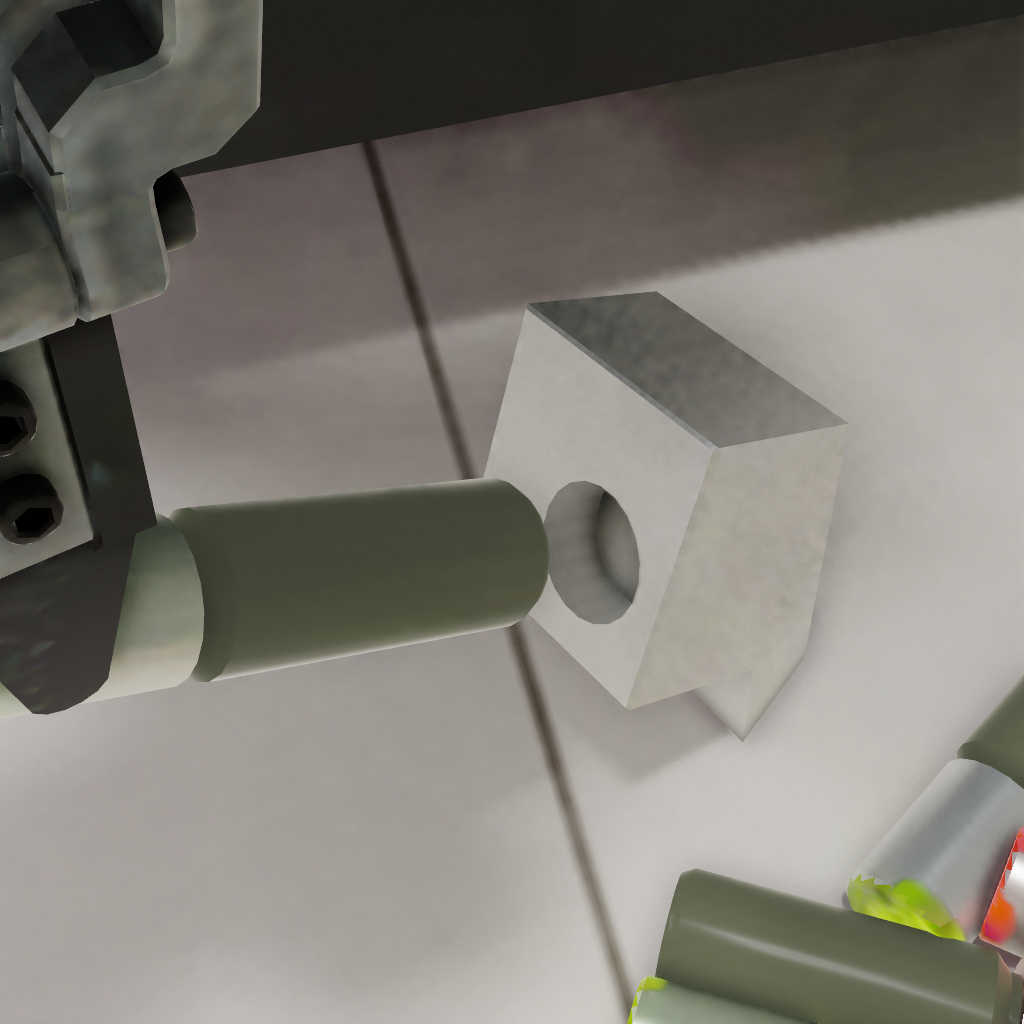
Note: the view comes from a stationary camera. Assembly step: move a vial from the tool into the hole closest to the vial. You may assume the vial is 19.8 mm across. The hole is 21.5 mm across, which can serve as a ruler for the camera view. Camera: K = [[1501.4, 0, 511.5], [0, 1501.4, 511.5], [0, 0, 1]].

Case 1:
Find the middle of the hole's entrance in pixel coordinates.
x=589, y=553
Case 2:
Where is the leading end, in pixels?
x=505, y=550
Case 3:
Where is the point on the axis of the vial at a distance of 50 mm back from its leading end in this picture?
x=166, y=598
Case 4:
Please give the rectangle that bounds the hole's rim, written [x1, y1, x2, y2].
[542, 481, 639, 624]
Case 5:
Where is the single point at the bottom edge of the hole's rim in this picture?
x=605, y=624
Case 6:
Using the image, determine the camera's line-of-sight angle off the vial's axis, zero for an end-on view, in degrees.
50 deg
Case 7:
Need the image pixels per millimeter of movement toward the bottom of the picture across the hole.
6.7
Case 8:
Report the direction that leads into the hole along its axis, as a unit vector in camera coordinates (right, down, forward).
[0.78, -0.16, 0.60]
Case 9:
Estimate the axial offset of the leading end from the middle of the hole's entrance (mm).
23.1 mm
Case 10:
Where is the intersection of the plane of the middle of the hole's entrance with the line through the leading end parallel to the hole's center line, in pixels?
x=632, y=522
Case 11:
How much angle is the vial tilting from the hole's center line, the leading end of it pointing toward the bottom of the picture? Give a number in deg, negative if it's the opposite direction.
3
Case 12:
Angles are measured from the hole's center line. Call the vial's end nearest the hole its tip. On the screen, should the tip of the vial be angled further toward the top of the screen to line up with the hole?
Yes
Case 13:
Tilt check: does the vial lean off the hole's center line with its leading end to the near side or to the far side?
far side
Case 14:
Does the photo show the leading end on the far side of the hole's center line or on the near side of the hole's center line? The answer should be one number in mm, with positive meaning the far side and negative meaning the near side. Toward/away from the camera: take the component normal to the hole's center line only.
-11.0
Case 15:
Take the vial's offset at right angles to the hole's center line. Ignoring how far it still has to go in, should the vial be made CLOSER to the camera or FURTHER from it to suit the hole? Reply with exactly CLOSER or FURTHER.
FURTHER
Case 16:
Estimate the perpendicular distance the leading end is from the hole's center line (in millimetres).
11.4 mm
